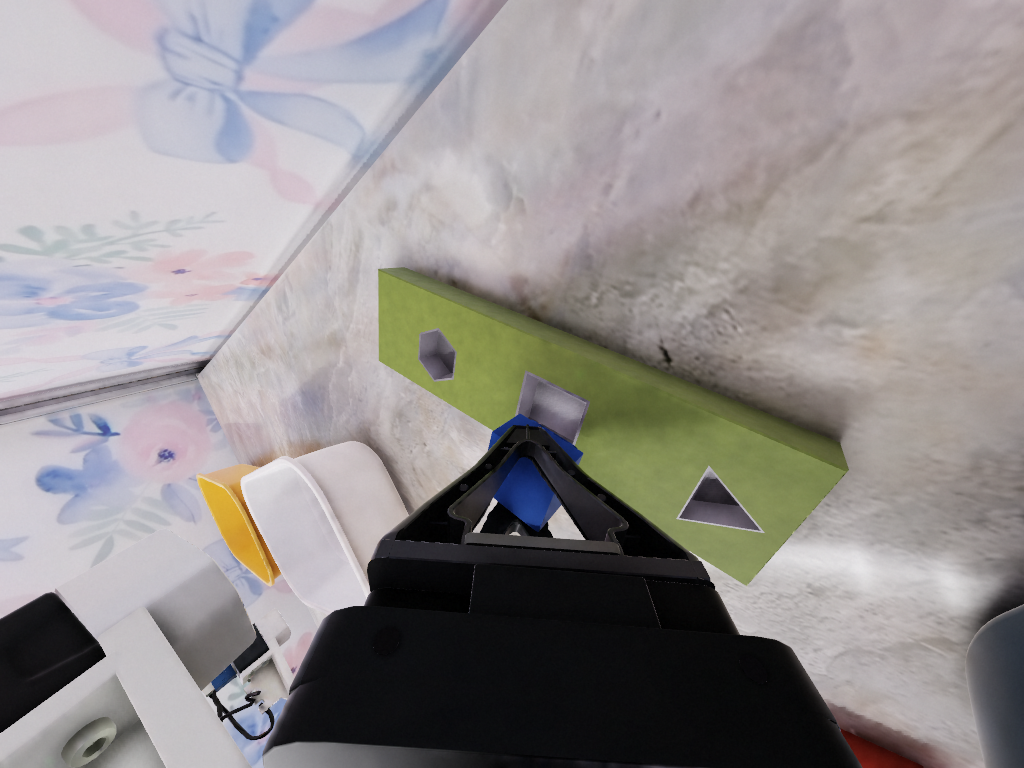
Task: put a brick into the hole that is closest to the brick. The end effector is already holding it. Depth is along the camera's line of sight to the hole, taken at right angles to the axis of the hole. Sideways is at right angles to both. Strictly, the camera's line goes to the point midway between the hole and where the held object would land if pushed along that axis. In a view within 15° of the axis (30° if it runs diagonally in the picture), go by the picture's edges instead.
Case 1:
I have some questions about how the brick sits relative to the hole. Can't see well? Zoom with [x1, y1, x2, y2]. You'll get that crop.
[500, 330, 700, 530]
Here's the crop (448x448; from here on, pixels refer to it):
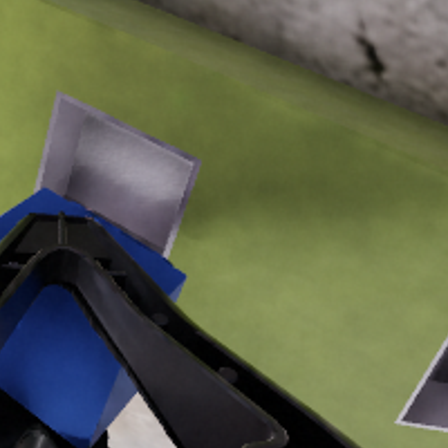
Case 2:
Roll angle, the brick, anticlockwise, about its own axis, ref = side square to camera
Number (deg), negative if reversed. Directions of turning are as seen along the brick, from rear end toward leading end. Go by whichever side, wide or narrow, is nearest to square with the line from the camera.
+21
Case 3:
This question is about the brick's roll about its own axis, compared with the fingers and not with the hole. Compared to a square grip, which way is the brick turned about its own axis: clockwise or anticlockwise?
Clockwise
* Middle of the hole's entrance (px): (106, 192)
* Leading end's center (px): (103, 279)
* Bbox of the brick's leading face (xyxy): [36, 194, 181, 364]
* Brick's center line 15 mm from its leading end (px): (61, 317)
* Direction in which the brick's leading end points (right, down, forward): [0.59, -0.31, 0.75]
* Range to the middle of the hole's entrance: 17.2 cm
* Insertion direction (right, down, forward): [0.58, -0.30, 0.76]
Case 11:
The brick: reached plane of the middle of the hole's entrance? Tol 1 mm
No
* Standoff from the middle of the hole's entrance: 18 mm
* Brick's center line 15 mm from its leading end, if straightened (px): (62, 316)
